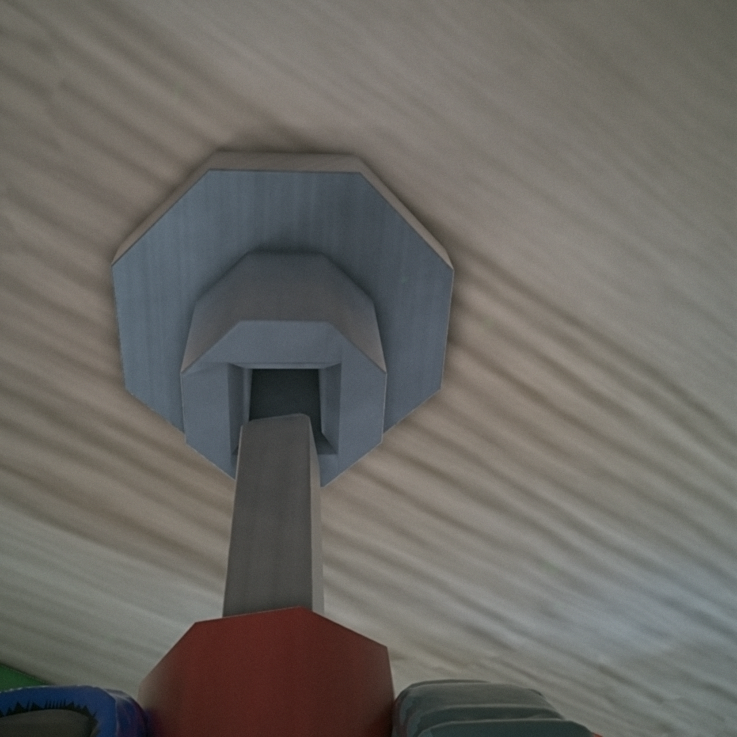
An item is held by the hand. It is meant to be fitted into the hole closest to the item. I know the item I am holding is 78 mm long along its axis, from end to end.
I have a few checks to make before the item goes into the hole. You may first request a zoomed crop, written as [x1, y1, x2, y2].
[150, 310, 450, 610]
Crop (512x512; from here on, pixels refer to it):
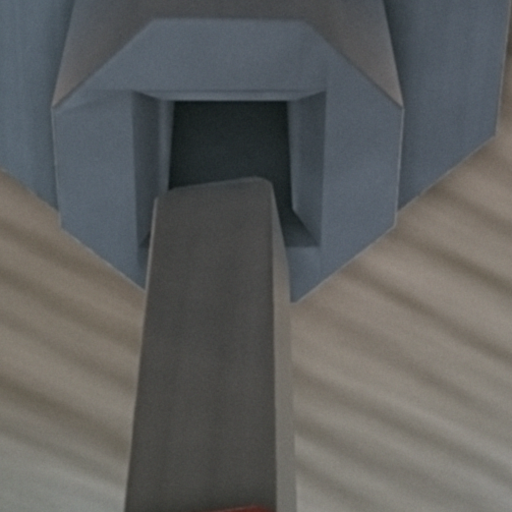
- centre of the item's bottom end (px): (223, 216)
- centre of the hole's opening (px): (229, 171)
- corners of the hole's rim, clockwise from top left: (139, 96), (318, 97), (313, 240), (145, 241)
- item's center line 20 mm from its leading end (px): (217, 429)
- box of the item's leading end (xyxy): [159, 164, 285, 266]
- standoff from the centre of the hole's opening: 5.3 mm
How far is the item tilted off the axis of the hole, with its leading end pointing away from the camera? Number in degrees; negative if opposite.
-0.8
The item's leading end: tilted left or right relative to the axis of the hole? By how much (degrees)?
right, 0.5°
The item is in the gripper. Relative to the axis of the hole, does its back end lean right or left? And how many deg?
left, 0.5°
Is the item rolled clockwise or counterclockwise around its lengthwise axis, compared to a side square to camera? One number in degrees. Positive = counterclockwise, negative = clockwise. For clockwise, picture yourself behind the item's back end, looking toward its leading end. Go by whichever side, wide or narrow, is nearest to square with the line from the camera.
11.9
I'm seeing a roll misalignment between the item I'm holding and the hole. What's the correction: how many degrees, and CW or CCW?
10.3° CW
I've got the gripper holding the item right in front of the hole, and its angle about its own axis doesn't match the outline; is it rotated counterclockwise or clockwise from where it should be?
It's rotated 10.3° counterclockwise from where it should be.
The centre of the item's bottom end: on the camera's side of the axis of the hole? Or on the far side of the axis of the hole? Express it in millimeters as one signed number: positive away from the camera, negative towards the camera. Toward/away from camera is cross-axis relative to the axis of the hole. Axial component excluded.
0.2
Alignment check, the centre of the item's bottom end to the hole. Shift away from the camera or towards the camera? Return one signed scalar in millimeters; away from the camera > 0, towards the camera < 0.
-0.2
